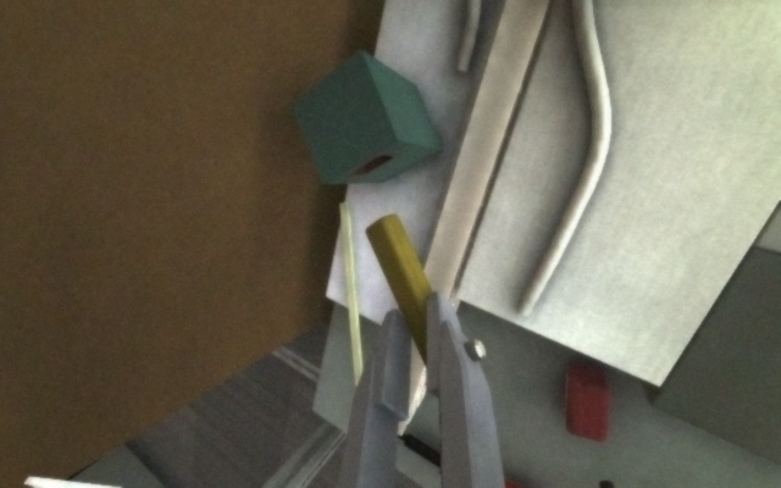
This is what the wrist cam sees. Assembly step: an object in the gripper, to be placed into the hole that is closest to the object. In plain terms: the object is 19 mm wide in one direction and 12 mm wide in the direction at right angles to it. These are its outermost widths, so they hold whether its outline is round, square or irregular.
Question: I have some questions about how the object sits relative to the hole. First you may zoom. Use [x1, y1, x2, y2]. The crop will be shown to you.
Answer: [250, 140, 520, 410]
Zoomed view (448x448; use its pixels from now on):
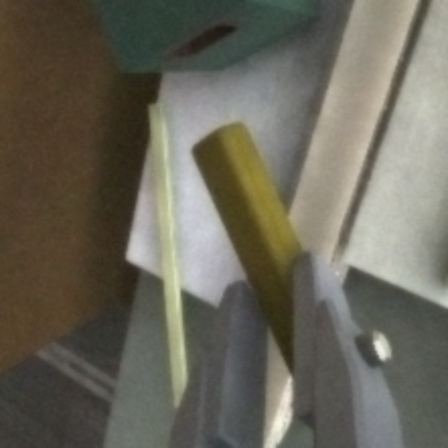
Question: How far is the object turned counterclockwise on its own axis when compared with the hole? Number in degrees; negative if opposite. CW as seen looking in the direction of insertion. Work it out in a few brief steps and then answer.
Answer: Across its leading end, its midline runs from (201, 137) to (228, 129)
Matched to the hole, that would run from (206, 134) to (223, 131)
So it's rolled about 20° counterclockwise
Answer: 20
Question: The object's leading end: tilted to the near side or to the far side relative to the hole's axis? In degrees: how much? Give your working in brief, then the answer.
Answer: If it were straight, the object would be seen about 85° from end-on
It's seen about 81° from end-on
Its rear end leans 85 - 81 = 4° to the near side, so its leading end points to the far side
Answer: far side, 4°
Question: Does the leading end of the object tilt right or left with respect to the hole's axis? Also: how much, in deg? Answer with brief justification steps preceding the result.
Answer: Leading end at (215, 133)
50 mm back along its center line: (281, 281)
If it were straight, that would be at (275, 281)
The difference has a component of 6.3 px right
At about 3.24 px/mm, that's 6.3 / 3.24 = 1.9 mm
Its rear end leans asin(1.9 / 50) = 2° that way, so its leading end points left
Answer: left, 2°
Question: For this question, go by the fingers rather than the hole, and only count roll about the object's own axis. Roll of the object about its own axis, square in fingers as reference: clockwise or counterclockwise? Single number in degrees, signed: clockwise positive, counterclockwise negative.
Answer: -23
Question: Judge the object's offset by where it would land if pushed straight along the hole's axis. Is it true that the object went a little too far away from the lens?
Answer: No
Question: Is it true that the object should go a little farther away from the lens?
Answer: Yes
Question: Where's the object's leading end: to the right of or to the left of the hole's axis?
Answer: left
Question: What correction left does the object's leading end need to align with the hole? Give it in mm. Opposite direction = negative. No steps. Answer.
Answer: -7.2
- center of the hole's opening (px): (202, 42)
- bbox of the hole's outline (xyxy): [162, 24, 241, 57]
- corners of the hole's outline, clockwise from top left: (162, 56), (218, 24), (241, 27), (188, 57)
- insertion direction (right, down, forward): [-0.38, -0.93, 0.00]
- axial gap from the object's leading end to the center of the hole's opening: 30.5 mm
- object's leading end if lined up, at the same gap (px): (237, 127)
